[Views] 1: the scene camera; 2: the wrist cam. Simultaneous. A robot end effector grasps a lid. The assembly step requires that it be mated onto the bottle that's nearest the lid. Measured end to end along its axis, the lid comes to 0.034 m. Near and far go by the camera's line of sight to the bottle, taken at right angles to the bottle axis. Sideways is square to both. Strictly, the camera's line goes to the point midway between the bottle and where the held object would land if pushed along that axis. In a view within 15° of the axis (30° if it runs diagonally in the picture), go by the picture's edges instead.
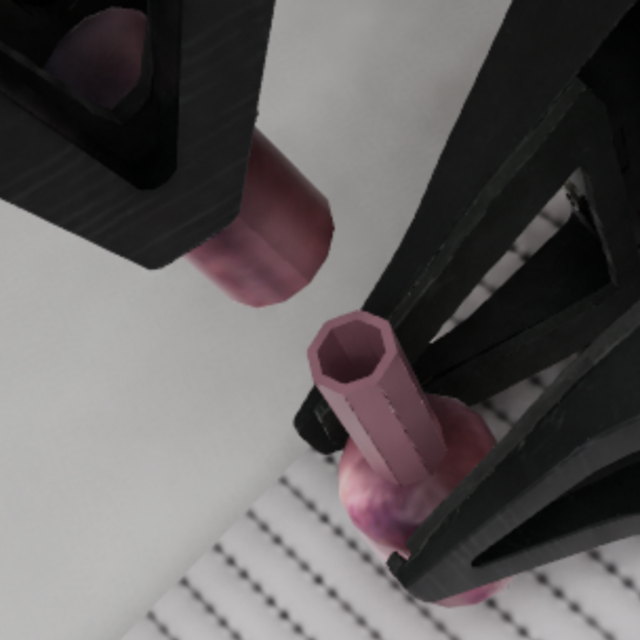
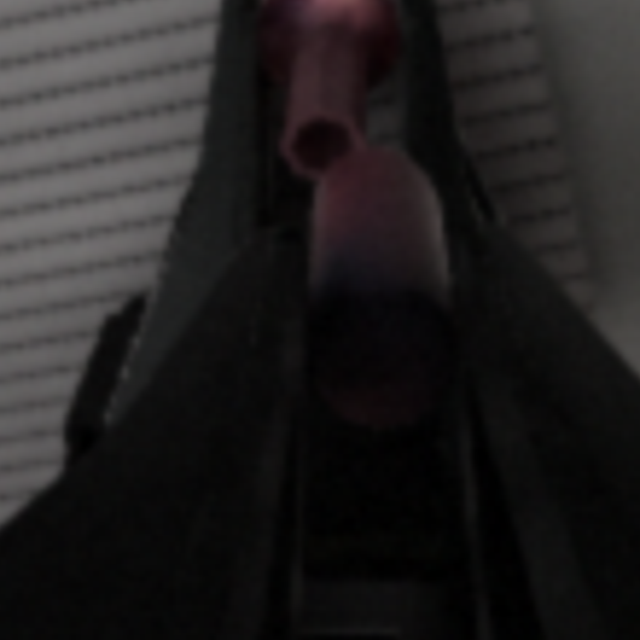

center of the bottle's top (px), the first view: (351, 350)
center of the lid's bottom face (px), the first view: (277, 247)
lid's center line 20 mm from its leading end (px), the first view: (177, 154)
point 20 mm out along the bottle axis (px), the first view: (297, 259)
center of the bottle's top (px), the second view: (323, 146)
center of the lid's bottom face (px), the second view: (375, 205)
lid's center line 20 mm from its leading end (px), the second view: (379, 285)
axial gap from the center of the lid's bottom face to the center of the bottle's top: 15 mm
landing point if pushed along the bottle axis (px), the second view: (373, 140)
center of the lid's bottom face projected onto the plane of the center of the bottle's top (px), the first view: (319, 317)
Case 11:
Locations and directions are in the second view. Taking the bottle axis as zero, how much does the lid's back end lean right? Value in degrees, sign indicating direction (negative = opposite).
0
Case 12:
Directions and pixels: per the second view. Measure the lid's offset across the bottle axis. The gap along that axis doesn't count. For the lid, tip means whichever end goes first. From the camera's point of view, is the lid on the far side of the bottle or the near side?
The near side
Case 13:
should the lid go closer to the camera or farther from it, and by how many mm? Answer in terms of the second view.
farther from the camera, 1 mm
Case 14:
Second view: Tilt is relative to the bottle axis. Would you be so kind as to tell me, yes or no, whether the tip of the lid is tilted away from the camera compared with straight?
Yes
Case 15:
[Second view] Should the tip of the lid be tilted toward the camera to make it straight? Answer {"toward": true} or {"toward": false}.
{"toward": true}
